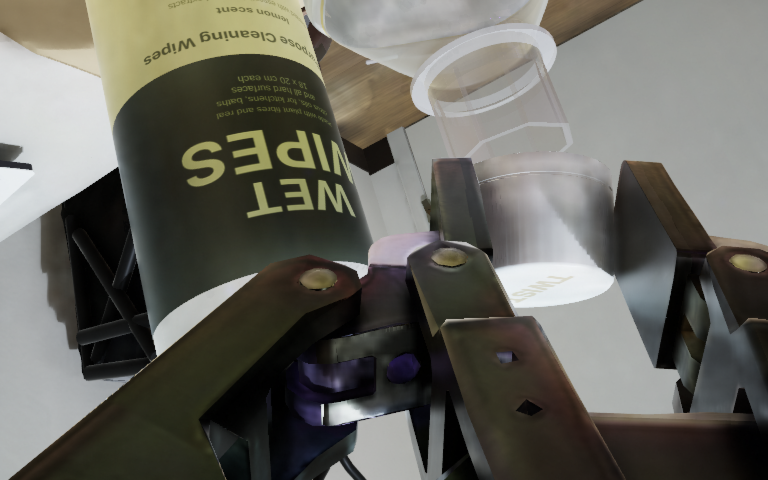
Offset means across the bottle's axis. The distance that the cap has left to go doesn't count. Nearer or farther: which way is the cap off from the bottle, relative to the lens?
Nearer

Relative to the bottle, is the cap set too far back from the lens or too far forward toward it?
Too far forward toward the lens, 4.8 mm.

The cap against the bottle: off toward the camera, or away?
toward the camera

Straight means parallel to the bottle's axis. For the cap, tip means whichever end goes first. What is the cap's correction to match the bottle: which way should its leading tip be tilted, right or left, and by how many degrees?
Left, 15.3 degrees
